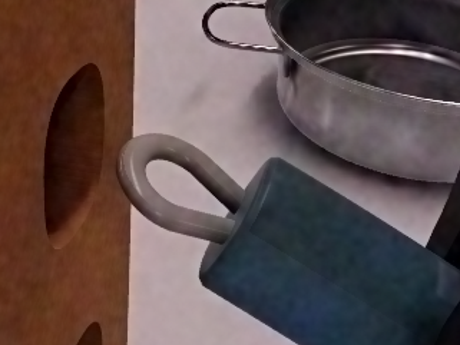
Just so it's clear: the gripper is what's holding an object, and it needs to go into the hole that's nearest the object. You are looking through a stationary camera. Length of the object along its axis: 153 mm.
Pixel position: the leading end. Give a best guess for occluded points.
(120, 149)
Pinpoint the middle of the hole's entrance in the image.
(76, 155)
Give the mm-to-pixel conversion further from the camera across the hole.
3.4
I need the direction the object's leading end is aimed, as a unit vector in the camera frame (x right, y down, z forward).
[-0.86, -0.51, -0.04]
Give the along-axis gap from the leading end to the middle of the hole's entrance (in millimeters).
2
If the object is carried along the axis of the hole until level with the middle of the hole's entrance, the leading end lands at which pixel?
(98, 145)
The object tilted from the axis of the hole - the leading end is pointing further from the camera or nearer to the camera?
Nearer
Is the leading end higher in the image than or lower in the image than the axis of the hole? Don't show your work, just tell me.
Higher
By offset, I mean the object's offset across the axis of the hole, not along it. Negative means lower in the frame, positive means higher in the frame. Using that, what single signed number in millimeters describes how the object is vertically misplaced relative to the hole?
+1 mm
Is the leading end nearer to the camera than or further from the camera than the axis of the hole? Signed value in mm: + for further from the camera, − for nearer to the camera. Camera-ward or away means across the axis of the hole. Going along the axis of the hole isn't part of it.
6
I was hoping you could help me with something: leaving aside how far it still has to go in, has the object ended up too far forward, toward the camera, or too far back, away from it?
back
